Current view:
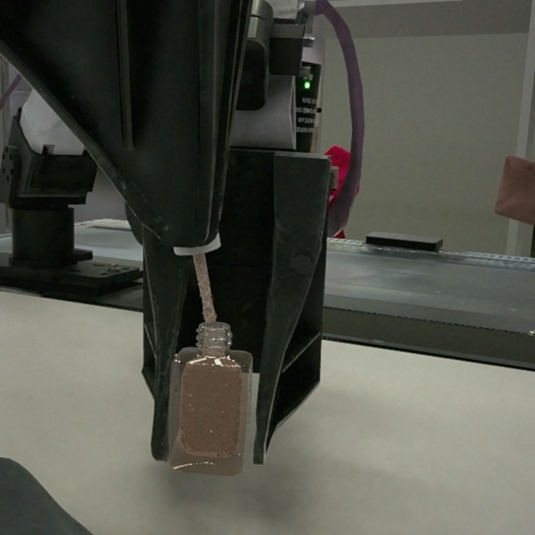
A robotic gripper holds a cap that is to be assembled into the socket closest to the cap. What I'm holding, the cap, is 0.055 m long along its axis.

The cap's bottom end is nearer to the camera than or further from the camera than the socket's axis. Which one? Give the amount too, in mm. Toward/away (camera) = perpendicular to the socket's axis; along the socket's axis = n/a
nearer, 5.2 mm

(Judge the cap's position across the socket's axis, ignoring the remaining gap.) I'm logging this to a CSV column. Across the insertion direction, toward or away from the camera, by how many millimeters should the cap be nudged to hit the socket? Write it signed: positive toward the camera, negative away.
-5.2

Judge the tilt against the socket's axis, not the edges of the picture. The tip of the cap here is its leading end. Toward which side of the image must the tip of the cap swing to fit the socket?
Left

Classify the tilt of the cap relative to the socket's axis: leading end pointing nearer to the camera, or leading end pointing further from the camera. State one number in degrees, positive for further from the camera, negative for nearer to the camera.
4
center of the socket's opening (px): [214, 325]
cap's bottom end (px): [211, 322]
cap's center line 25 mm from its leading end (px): [198, 249]
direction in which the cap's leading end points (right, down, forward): [0.14, 0.96, 0.25]
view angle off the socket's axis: 74 deg
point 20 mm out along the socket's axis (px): [215, 267]
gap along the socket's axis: 2.5 mm
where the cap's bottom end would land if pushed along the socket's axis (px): [211, 329]
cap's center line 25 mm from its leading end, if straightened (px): [213, 247]
